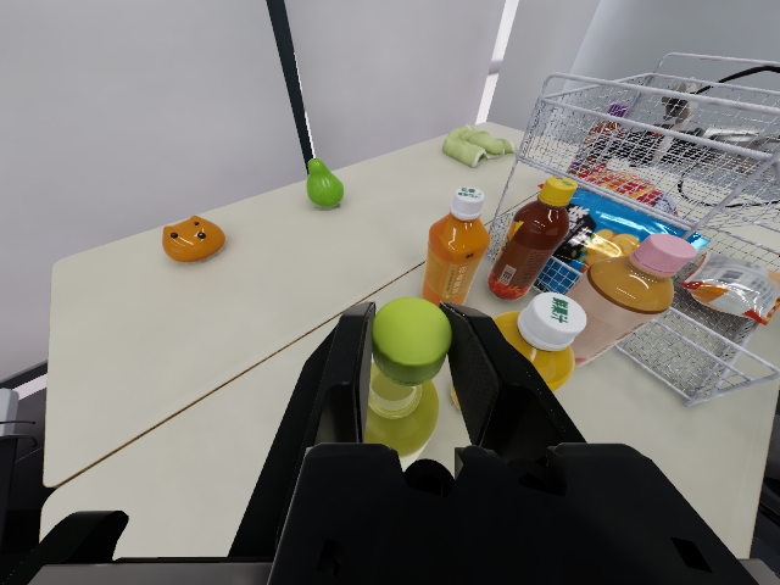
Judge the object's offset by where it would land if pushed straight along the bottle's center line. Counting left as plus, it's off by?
-5.7 mm
